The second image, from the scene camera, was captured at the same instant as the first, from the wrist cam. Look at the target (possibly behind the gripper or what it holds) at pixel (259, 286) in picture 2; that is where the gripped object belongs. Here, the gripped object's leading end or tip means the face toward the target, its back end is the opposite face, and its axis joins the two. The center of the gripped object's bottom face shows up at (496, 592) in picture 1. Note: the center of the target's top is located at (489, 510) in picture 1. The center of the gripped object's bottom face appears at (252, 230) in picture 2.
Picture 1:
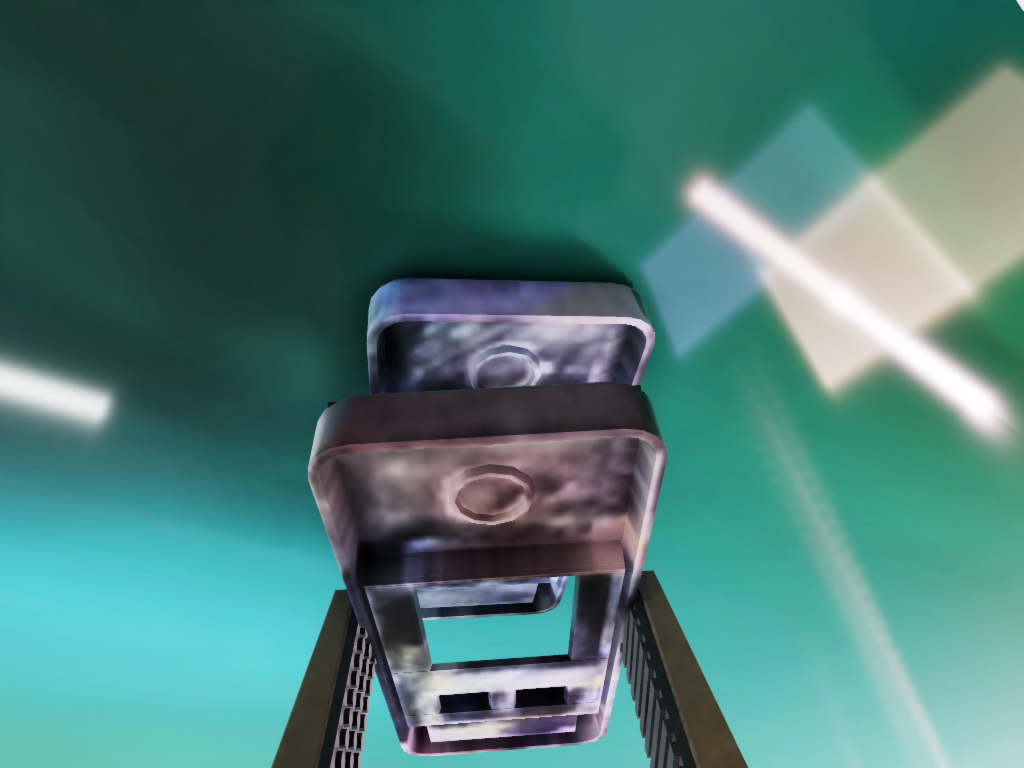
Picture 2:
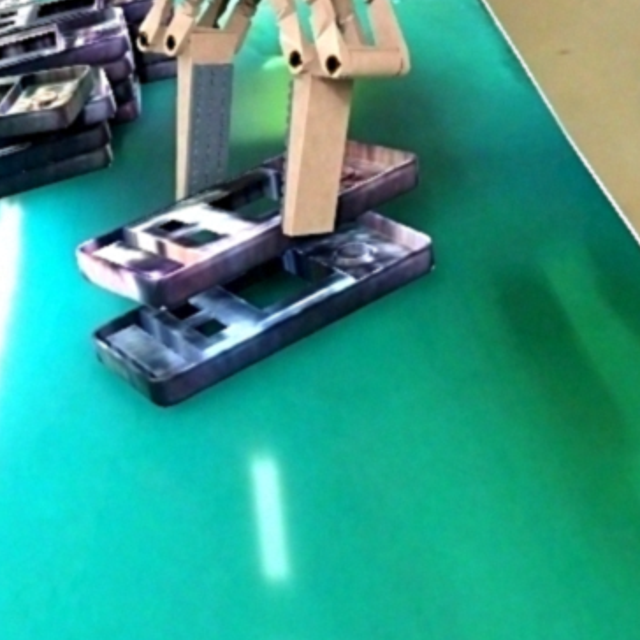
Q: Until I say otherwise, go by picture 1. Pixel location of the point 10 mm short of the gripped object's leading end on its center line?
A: (498, 634)

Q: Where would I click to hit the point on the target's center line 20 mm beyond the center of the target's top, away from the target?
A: (496, 583)

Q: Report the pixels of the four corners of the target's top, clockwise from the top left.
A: (363, 314), (667, 318), (556, 615), (383, 624)

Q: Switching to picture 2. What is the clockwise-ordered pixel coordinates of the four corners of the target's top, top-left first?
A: (82, 332), (349, 201), (440, 239), (154, 386)

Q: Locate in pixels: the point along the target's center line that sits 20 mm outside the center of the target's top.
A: (249, 241)

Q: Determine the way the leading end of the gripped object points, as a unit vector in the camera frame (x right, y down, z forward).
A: [0.22, 0.91, 0.36]

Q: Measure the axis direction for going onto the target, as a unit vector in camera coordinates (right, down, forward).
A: [0.26, 0.87, 0.42]

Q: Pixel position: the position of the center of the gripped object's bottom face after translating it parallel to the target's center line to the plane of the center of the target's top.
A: (264, 282)

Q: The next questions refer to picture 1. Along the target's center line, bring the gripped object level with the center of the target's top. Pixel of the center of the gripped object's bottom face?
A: (488, 504)

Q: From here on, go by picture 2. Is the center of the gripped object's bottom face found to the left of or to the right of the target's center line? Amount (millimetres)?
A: 2.1 mm right

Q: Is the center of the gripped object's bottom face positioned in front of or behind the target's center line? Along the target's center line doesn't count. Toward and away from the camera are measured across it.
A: behind

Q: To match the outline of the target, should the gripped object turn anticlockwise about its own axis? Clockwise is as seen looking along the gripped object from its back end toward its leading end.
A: no

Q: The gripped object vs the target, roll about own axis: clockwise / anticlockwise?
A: anticlockwise

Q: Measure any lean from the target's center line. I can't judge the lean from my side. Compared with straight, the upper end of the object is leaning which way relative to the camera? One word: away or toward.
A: away

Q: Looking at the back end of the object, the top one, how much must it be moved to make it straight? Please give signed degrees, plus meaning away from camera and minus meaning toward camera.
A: -4.4°

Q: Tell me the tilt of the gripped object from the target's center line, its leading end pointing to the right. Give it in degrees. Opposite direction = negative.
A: -2.3

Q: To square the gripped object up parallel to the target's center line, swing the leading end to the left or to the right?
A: right

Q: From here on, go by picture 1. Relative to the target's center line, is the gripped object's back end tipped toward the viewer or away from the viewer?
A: toward

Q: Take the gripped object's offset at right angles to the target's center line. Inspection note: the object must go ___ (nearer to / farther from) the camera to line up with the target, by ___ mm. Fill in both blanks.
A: Farther from, 2.7 mm

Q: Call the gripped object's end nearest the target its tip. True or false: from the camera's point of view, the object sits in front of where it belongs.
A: True

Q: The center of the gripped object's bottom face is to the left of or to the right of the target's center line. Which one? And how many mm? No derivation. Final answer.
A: 0.2 mm left
